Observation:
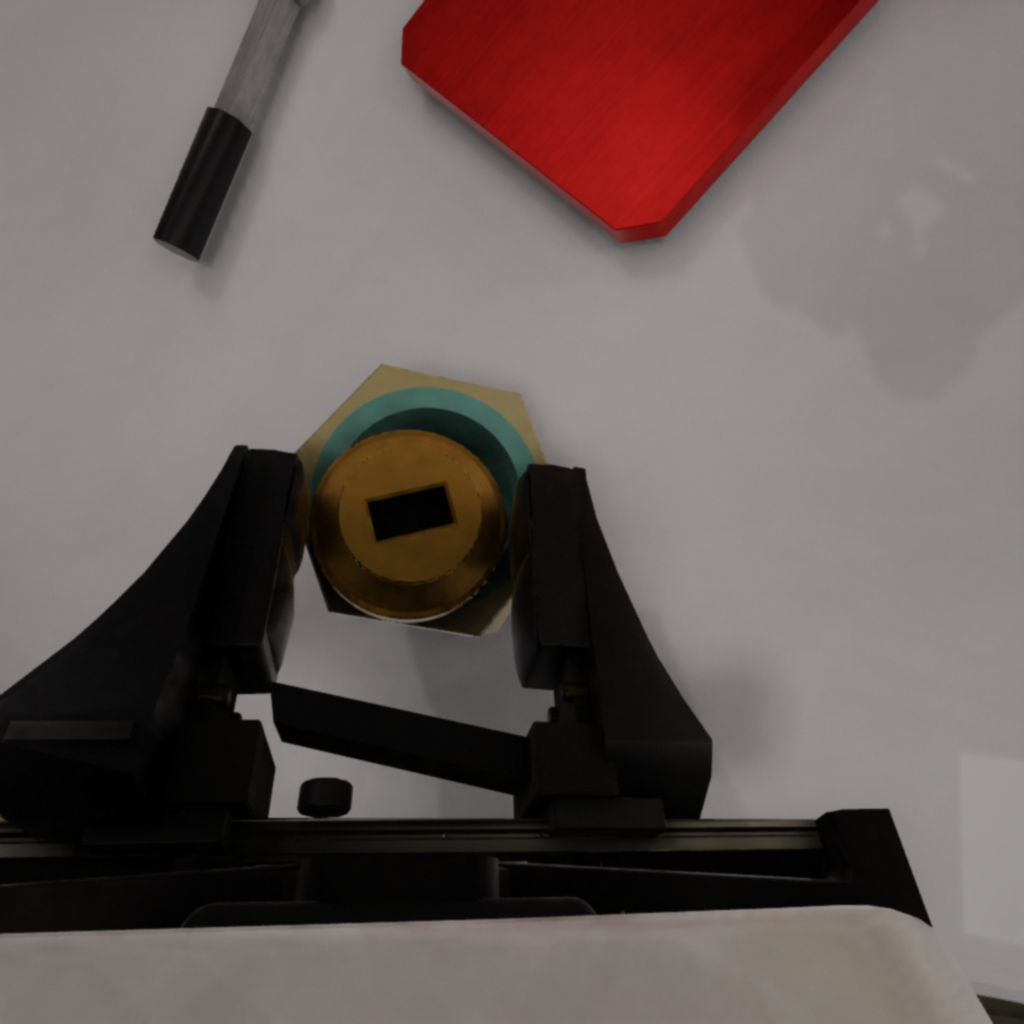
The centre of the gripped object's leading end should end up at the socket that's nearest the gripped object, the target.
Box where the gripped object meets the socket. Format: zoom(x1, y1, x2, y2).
zoom(120, 240, 640, 760)
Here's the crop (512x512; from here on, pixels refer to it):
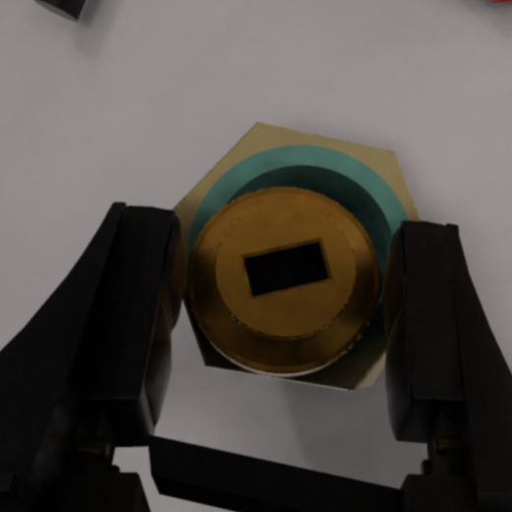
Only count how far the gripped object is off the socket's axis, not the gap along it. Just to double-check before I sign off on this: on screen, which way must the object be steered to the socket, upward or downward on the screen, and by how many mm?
Upward, 9 mm
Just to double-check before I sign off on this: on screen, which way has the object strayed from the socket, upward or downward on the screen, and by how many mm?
Downward, 9 mm
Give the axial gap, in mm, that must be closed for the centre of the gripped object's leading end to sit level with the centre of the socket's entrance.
Unclear from nearly end-on: roughly 0 to 10 mm. A side view would help.
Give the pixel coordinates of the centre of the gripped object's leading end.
(285, 285)
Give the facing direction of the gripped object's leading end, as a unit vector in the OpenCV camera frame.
[-0.16, 0.25, 0.96]
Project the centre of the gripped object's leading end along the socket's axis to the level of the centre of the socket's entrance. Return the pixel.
(285, 286)
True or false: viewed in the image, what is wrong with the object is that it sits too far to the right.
False
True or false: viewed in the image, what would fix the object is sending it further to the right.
True
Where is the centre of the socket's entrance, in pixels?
(305, 252)
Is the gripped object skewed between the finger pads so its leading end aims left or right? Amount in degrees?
0°
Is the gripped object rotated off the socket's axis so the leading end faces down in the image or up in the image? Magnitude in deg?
Down, 4°
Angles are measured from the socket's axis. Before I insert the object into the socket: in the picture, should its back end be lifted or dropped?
Dropped
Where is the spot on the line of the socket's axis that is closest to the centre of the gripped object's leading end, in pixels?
(305, 250)
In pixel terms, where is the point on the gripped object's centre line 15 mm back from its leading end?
(286, 270)
